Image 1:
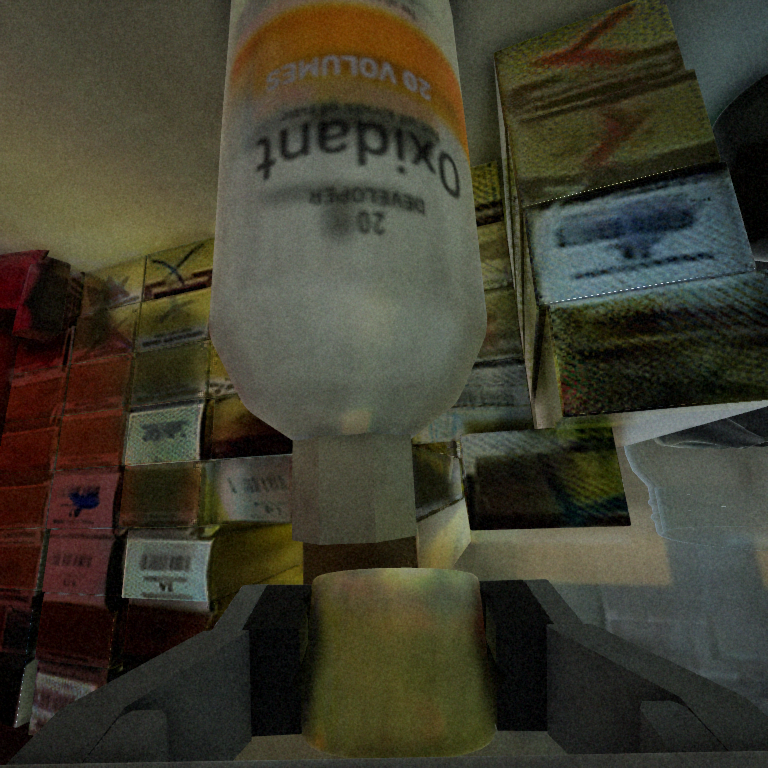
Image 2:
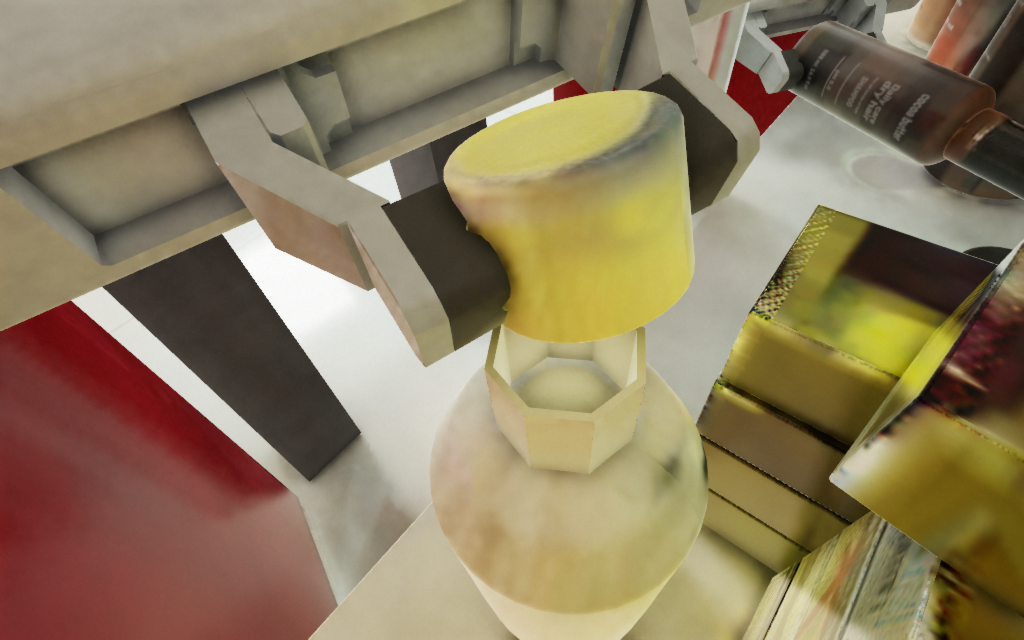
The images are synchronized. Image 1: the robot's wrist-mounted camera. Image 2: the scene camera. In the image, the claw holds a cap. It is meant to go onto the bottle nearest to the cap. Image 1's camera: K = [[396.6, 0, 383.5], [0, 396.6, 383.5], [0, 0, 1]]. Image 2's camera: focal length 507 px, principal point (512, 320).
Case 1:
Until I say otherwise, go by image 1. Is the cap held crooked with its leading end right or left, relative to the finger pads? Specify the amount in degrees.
0°
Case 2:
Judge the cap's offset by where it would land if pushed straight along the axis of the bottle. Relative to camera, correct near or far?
Far
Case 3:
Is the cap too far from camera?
No
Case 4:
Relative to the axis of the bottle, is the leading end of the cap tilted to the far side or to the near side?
Far side
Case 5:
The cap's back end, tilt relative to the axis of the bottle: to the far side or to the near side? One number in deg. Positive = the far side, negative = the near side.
-18
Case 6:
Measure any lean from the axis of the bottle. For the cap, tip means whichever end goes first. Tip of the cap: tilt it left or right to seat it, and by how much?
Left by 2°
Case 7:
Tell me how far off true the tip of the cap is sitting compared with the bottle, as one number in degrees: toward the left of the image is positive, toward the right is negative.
-2°
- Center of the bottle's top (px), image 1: (357, 534)
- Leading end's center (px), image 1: (394, 577)
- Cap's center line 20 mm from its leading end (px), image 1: (397, 699)
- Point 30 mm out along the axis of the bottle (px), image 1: (362, 689)
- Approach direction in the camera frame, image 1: [-0.05, -0.97, 0.23]
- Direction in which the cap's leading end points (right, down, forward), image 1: [-0.01, -0.85, 0.52]
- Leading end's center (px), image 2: (587, 279)
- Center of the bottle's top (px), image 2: (565, 348)
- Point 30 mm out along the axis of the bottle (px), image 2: (567, 208)
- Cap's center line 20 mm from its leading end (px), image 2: (563, 165)
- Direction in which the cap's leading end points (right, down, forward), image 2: [0.26, 0.77, 0.58]
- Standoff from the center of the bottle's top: 8 mm
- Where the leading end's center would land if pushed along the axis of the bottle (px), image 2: (585, 309)
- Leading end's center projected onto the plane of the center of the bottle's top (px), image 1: (392, 535)
